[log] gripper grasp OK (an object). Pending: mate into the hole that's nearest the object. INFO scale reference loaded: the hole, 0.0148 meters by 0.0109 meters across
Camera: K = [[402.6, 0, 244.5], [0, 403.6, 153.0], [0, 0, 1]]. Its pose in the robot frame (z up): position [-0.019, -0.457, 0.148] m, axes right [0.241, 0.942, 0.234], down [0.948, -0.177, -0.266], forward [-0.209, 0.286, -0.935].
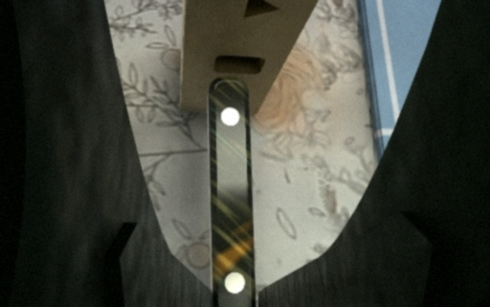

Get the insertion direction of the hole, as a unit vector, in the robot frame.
[-0.98, 0.22, 0.00]
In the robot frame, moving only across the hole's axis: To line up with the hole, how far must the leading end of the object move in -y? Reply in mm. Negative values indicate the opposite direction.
-2.9
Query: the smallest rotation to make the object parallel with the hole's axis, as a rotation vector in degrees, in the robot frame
[-1, -3, -1]
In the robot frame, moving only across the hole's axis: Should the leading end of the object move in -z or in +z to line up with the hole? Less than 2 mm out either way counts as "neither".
+z
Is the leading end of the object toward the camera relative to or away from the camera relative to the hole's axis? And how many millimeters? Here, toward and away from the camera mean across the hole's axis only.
2.6 mm away
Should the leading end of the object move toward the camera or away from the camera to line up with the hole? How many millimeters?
2.6 mm toward
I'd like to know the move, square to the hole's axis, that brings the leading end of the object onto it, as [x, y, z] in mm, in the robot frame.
[0.7, 2.9, 3.3]
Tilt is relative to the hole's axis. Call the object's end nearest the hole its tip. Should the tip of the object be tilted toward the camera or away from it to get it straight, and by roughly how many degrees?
Away from the camera, 4°
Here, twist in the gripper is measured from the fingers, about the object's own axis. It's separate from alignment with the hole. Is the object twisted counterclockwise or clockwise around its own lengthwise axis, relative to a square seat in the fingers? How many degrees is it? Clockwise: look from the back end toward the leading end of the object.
6° clockwise
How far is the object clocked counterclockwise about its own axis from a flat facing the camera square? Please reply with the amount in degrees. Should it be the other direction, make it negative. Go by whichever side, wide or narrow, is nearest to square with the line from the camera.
-7
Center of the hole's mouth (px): (239, 65)
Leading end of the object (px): (227, 79)
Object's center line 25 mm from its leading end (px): (229, 160)
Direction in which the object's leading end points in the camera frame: [-0.03, -0.98, 0.20]
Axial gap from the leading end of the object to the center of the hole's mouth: 3.5 mm
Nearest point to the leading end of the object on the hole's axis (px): (239, 75)
